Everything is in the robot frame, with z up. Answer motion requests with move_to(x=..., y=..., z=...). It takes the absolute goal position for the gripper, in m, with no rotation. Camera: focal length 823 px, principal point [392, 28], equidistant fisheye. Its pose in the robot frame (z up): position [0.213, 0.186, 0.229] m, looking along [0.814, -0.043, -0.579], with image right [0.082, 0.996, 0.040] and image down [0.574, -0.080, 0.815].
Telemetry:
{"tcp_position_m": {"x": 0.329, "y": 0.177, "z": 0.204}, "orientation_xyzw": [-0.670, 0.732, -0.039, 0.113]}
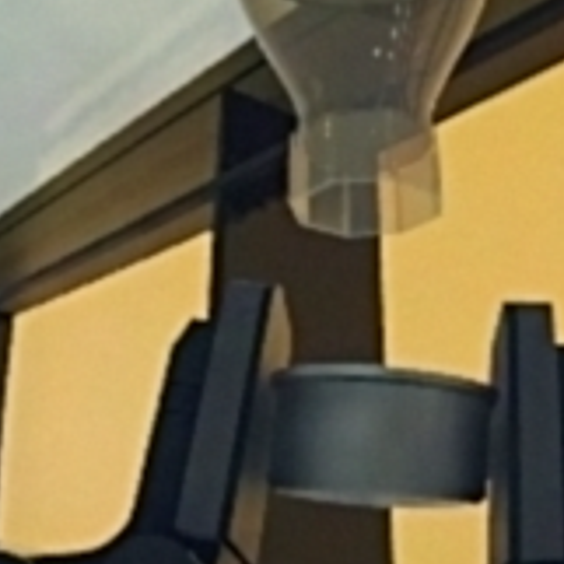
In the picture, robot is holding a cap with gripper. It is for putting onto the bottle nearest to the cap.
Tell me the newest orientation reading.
[-0.670, 0.732, -0.039, 0.113]
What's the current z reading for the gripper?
0.204 m
